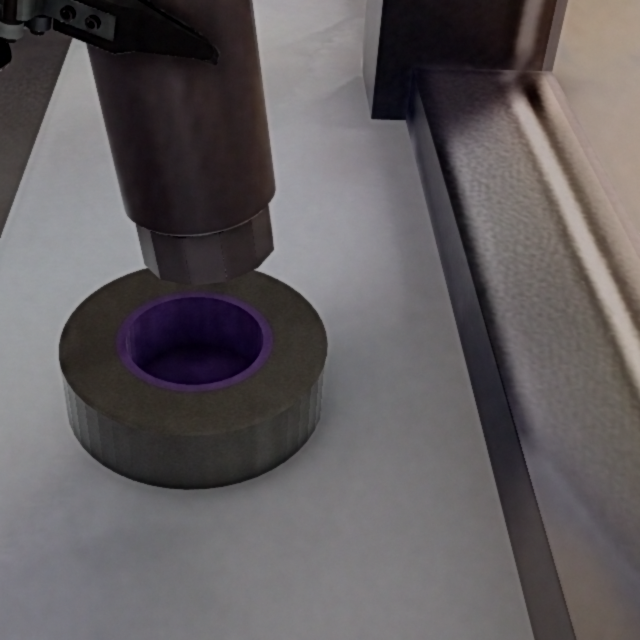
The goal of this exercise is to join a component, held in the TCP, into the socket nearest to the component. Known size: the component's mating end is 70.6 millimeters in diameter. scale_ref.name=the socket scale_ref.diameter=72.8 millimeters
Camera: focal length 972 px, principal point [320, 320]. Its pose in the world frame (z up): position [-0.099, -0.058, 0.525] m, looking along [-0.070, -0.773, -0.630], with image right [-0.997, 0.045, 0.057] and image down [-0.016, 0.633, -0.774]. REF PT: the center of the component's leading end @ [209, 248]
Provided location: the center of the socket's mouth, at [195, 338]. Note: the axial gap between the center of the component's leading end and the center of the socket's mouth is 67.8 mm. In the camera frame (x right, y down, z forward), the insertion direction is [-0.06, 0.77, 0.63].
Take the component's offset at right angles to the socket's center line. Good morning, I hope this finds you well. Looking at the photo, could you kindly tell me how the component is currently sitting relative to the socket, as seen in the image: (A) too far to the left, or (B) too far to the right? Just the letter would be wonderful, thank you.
B
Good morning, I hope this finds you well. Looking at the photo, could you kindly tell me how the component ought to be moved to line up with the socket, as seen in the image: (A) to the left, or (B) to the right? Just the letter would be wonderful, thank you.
A
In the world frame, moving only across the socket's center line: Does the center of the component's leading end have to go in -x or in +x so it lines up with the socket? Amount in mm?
9.2 mm +x
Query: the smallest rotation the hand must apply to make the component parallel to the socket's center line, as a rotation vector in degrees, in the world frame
[-3, -8, 0]
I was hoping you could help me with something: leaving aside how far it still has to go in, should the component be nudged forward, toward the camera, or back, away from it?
back
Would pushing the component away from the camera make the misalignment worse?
No
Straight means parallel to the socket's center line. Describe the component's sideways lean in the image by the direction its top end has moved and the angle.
Left, 8°
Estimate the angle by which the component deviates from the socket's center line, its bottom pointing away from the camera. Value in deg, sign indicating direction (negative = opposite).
-4
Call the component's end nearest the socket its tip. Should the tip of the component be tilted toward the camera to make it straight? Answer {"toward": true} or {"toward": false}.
{"toward": false}
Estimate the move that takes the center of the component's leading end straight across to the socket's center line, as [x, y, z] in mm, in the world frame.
[9.2, -12.3, 0.0]
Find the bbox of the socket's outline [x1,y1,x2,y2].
[126, 297, 263, 384]
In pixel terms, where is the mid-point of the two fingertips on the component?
[254, 24]
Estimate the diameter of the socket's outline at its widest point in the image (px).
137
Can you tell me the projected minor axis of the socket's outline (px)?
87
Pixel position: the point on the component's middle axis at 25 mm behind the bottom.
[201, 203]
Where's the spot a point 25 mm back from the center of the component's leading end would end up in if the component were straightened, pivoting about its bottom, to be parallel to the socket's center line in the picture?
[208, 204]
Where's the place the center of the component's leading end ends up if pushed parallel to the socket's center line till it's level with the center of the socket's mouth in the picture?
[211, 353]
